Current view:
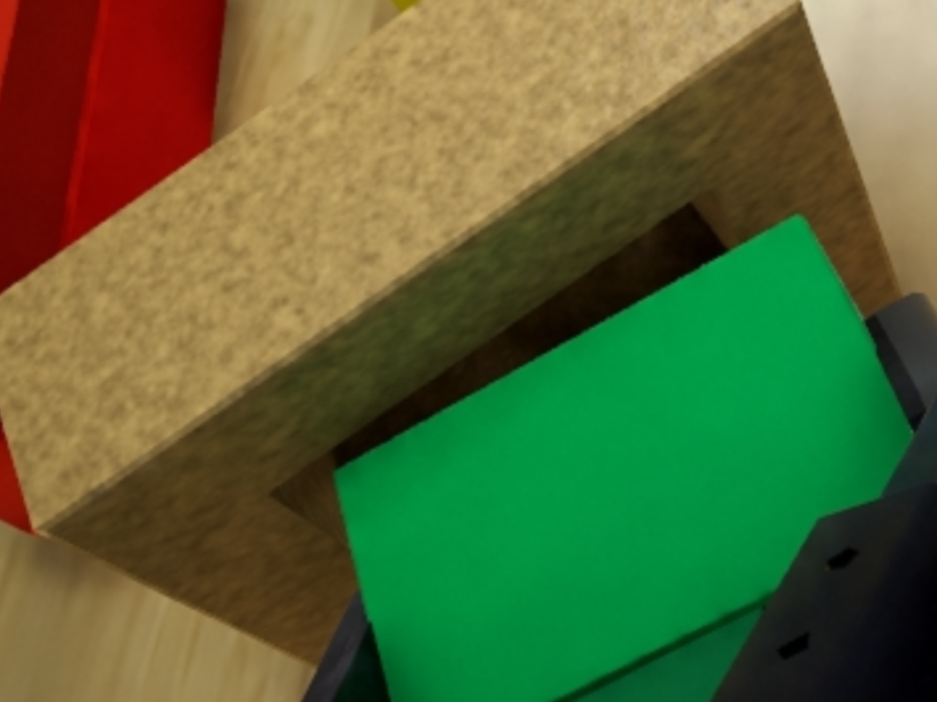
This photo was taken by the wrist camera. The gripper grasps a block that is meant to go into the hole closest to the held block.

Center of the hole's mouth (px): x=537, y=395
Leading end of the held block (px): x=610, y=399
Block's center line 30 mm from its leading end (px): x=696, y=616
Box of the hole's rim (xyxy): [266, 186, 773, 574]
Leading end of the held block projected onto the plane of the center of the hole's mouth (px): x=578, y=349
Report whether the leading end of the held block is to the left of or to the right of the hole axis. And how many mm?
Right, 8 mm
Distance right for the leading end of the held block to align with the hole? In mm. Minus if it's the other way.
-8
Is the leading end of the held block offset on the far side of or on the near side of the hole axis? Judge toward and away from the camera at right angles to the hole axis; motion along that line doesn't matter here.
Near side
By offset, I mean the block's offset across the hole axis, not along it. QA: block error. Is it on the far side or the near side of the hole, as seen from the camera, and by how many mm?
Near side, 4 mm
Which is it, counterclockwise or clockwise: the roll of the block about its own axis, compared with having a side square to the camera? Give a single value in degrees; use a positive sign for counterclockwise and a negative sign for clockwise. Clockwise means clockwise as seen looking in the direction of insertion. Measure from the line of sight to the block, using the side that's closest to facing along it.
13
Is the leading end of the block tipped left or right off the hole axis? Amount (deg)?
Right, 10°
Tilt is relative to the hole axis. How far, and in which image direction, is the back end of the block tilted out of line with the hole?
10° to the left
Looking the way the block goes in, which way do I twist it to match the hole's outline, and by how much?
Clockwise, 4°
